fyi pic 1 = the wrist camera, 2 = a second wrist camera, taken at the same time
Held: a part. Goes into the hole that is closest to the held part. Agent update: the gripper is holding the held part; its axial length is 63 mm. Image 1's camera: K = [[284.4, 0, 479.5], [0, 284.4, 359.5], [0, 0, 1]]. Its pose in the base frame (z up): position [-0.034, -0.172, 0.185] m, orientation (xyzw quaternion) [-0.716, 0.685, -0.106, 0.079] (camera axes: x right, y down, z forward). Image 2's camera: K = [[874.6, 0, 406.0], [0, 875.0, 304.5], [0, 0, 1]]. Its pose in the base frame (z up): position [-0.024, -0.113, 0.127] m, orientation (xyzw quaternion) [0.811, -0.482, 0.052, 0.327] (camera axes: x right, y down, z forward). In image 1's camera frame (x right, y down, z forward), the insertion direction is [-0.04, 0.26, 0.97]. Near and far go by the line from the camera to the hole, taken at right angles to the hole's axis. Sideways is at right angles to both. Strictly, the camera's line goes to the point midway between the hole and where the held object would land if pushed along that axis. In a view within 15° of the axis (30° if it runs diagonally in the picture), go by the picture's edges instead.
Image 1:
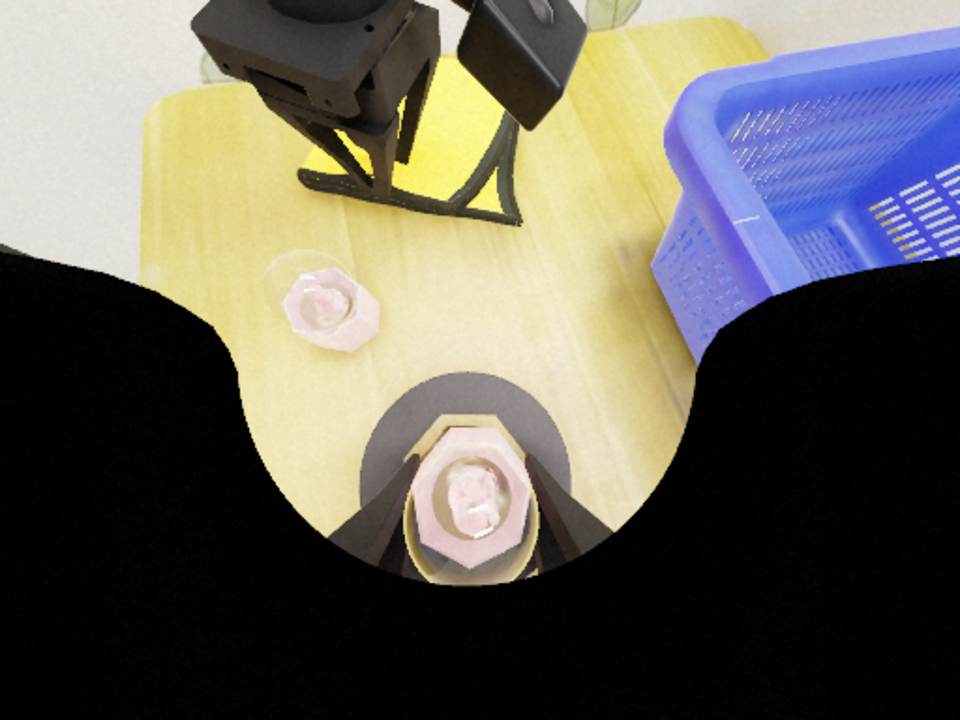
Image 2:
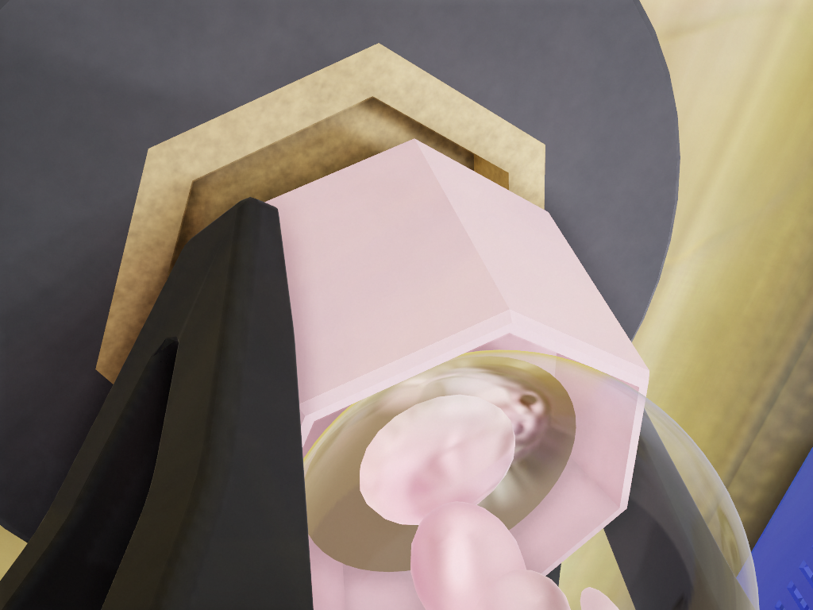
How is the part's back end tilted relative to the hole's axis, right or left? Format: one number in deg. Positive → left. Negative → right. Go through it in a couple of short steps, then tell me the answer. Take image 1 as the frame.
Leading end at [472, 476]
50 mm back along its center line: [473, 518]
If it were straight, that would be at [475, 499]
The difference has a component of 2.3 px left
At about 3.26 px/mm, that's 2.3 / 3.26 = 0.7 mm
Its back end leans asin(0.7 / 50) = 1° that way, so its leading end points right
Answer: 1
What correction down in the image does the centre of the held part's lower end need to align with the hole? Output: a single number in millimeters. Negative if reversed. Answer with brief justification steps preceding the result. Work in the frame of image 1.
Leading end at [472, 476], hole at [466, 474]
Gap along the axis ≈ 4.5 mm
Pushed straight in, it lands at [472, 475]
Its miss has a component of 0.7 px down in the image
Scale that way ≈ 2.17 px/mm
Offset = 0.7 / 2.17 = 0.3 mm
Answer: -0.3
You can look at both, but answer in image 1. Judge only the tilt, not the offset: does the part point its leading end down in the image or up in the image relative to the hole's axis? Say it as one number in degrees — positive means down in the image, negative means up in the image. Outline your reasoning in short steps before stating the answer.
Leading end at [472, 476]
50 mm back along its center line: [473, 518]
If it were straight, that would be at [475, 499]
The difference has a component of 20.0 px down in the image
At about 3.59 px/mm, that's 20.0 / 3.59 = 5.6 mm
Its back end leans asin(5.6 / 50) = 6° that way, so its leading end points up in the image
Answer: -6
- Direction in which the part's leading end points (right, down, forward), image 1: [-0.03, 0.15, 0.99]
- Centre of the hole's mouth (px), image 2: [349, 295]
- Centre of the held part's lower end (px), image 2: [377, 320]
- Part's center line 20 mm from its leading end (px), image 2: [432, 425]
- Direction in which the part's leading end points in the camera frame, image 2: [-0.33, -0.57, 0.76]
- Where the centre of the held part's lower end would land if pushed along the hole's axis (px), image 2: [364, 303]
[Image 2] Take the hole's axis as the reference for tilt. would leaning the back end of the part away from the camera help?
no
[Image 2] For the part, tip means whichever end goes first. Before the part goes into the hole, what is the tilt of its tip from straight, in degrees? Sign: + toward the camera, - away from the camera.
+2°
